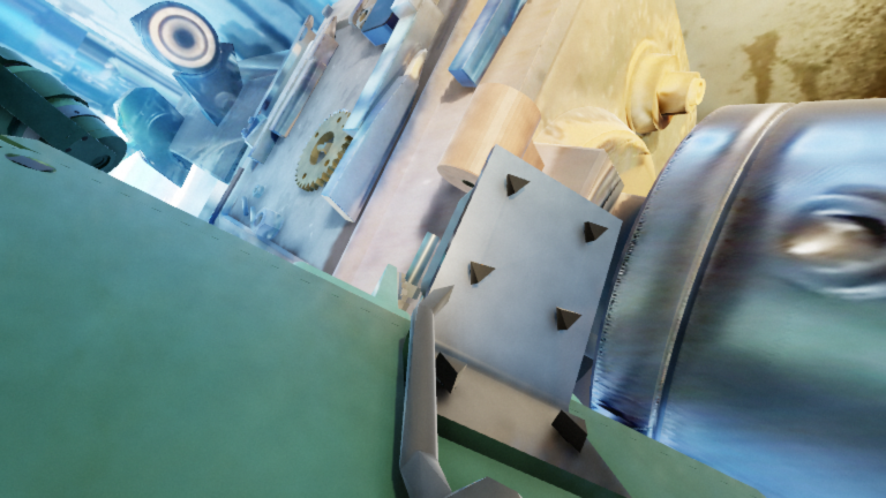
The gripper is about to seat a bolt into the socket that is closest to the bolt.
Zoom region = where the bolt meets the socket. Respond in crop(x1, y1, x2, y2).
crop(340, 130, 520, 310)
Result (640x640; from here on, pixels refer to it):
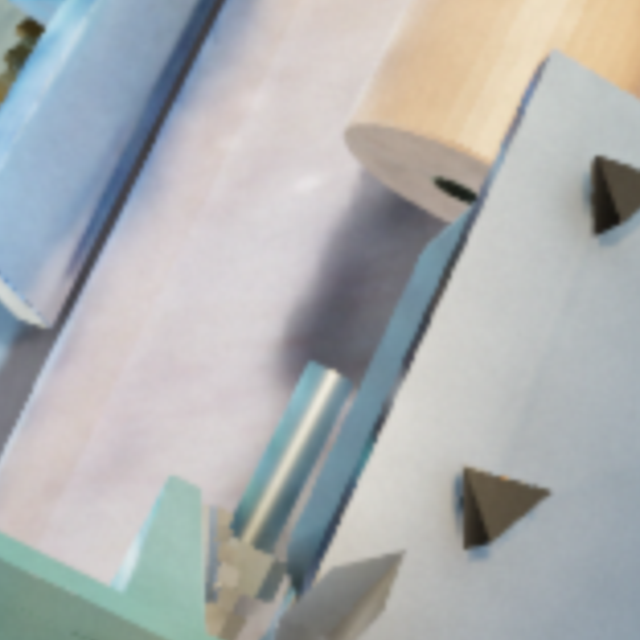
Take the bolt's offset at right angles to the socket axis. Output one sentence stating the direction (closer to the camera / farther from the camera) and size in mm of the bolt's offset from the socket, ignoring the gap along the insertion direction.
The bolt is 5.3 mm closer to the camera.
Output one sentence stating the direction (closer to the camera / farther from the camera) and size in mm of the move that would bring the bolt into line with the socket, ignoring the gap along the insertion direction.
Move it 5.3 mm farther from the camera.
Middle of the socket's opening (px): (457, 191)
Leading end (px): (331, 373)
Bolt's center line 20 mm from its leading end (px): (255, 528)
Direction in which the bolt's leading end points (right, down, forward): [0.44, -0.90, 0.09]
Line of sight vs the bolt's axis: 83.6 degrees
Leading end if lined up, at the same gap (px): (358, 392)
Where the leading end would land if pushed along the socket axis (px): (434, 166)
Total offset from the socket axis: 0.0066 m
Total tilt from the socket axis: 0.1 degrees
